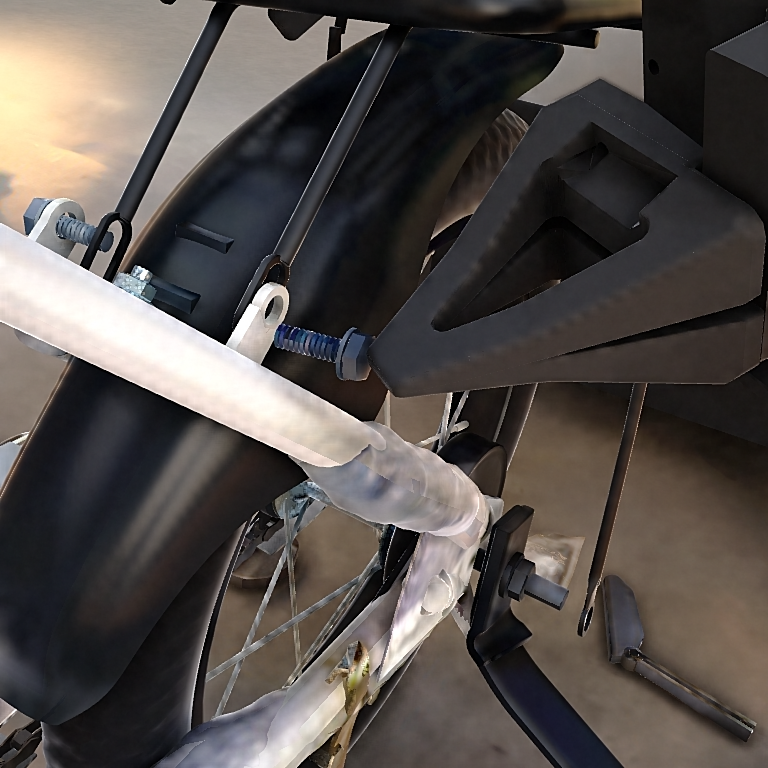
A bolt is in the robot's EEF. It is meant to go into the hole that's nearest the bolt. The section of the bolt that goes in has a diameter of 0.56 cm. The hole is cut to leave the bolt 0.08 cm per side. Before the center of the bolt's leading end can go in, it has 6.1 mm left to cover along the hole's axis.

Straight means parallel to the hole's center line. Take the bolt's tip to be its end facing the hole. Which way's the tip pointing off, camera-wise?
Toward the camera.
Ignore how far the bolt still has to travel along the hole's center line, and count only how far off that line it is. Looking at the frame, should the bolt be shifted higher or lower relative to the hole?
Higher
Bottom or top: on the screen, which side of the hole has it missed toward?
bottom
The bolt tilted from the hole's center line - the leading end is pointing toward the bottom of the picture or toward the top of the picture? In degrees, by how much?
6 deg down
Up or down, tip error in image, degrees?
Down 6°
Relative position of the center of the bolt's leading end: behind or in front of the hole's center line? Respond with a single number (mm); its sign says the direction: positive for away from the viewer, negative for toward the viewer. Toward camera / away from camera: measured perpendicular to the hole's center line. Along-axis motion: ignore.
-4
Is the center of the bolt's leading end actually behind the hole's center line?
No
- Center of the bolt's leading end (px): (280, 335)
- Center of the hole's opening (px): (274, 310)
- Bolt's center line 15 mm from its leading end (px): (339, 351)
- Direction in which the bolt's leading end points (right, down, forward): [-0.91, -0.25, 0.32]
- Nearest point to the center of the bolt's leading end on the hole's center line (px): (295, 318)
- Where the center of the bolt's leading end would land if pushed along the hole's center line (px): (258, 327)
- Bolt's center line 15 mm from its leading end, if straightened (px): (335, 356)
